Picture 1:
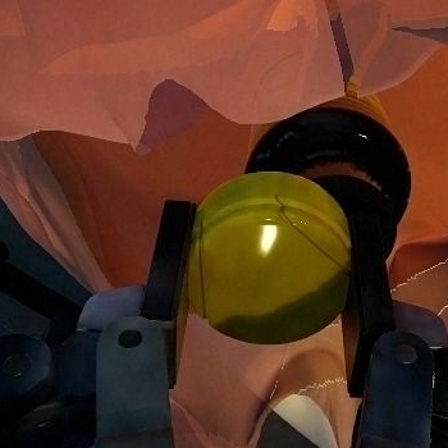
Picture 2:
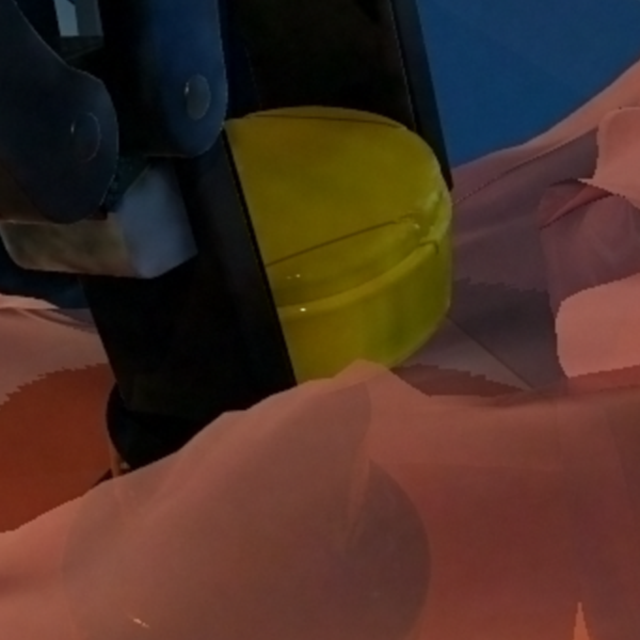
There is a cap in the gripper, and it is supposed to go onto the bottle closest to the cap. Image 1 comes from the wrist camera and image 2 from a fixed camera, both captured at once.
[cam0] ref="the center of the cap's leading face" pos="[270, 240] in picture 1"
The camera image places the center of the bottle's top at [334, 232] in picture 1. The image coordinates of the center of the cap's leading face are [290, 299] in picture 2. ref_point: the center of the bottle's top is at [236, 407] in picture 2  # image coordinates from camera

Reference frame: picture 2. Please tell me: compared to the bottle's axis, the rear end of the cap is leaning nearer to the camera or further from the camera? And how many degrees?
4° further
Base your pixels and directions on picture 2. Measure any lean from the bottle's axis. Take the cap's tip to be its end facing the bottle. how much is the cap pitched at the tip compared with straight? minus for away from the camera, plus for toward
+4°
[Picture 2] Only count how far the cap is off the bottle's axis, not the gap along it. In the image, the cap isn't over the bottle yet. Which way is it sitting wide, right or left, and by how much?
Right, 6.9 mm
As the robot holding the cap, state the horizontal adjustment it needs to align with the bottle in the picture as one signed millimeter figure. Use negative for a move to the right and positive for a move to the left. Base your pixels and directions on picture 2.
+6.9 mm
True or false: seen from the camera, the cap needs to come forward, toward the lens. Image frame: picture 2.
True
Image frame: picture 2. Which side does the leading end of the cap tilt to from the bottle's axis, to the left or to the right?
right
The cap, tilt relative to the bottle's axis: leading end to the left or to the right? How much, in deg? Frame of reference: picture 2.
6° right
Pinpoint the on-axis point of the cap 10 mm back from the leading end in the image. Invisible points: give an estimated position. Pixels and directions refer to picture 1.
[269, 265]
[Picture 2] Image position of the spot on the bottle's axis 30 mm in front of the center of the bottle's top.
[229, 211]
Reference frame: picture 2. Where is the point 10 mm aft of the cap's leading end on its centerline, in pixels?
[280, 234]
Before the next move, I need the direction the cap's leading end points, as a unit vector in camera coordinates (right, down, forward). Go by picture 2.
[0.25, 0.73, 0.63]
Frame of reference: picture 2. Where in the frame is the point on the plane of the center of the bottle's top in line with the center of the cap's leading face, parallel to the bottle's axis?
[290, 327]
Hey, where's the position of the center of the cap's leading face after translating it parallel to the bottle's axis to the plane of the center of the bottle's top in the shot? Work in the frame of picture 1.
[271, 231]
